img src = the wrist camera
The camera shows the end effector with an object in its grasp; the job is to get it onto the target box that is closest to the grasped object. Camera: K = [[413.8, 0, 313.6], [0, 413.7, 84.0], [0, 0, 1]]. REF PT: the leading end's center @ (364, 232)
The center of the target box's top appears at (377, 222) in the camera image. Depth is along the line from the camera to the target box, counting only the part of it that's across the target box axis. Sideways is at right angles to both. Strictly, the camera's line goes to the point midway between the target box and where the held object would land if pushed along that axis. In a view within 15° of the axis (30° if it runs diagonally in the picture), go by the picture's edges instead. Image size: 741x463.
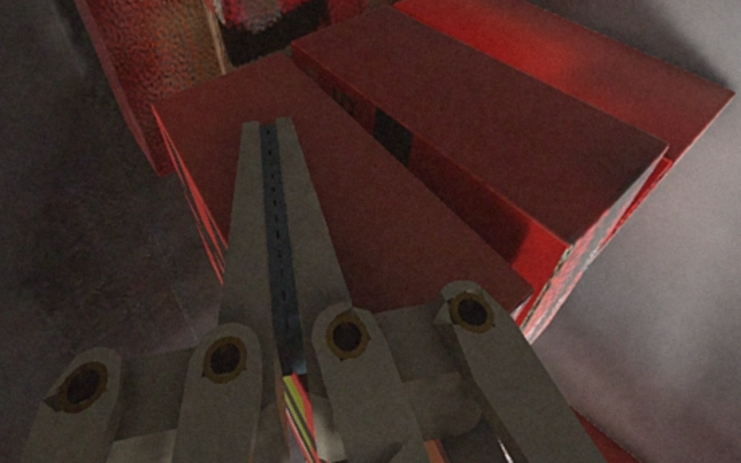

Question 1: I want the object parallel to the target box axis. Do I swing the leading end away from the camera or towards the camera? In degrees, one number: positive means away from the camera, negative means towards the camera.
3
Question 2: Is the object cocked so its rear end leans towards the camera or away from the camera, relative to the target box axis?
Away
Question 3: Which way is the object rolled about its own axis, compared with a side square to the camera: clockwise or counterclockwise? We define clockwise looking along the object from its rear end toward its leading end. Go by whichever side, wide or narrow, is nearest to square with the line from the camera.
Counterclockwise
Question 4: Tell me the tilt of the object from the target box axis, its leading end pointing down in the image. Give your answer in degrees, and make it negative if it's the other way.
2
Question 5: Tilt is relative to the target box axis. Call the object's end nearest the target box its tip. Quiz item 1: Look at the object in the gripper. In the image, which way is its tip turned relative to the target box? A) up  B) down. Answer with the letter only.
B
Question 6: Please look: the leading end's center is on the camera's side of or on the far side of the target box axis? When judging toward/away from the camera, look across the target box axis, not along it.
Far side
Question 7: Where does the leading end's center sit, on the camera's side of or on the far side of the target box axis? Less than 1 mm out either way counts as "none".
Far side
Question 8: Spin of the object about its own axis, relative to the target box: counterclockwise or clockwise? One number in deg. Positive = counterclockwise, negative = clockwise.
-2
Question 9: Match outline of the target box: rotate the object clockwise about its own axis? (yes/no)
No
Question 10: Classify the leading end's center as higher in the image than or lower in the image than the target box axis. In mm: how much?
Lower, 0.3 mm
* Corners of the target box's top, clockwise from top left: (288, 39), (573, 247), (471, 414), (301, 212)
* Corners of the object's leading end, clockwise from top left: (281, 50), (537, 288), (449, 419), (298, 211)
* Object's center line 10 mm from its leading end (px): (345, 245)
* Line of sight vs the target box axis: 64 deg
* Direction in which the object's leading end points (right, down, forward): [0.84, -0.37, 0.41]
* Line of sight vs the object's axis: 69 deg
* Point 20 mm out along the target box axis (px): (339, 249)
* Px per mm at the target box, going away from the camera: 1.1
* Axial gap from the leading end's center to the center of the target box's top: 4.7 mm
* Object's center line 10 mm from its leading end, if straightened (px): (346, 245)
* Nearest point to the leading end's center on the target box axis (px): (369, 228)
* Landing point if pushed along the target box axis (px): (373, 226)
